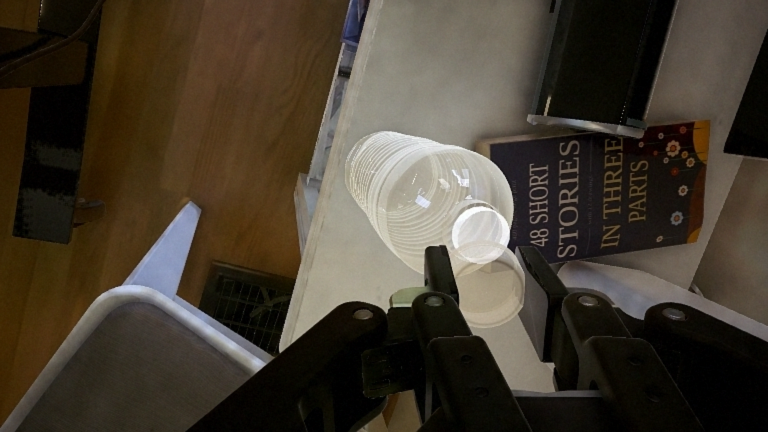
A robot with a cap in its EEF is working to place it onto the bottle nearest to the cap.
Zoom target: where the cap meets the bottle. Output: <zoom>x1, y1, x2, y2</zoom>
<zoom>370, 200, 560, 390</zoom>
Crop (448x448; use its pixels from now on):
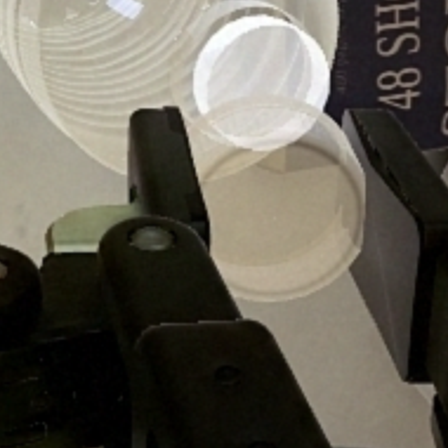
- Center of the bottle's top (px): [268, 88]
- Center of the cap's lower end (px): [260, 182]
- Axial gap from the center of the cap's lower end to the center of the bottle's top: 23.0 mm
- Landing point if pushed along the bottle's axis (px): [205, 133]
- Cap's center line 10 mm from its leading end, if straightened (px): [288, 208]
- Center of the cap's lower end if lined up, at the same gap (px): [332, 131]
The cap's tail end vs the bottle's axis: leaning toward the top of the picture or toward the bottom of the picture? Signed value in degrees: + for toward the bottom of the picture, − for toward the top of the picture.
5
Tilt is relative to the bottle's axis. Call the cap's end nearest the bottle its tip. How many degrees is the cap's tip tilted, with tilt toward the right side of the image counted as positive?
12°
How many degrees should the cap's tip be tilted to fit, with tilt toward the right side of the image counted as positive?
-12°
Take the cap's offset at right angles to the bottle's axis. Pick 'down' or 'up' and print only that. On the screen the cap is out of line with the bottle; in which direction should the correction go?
up
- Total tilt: 13°
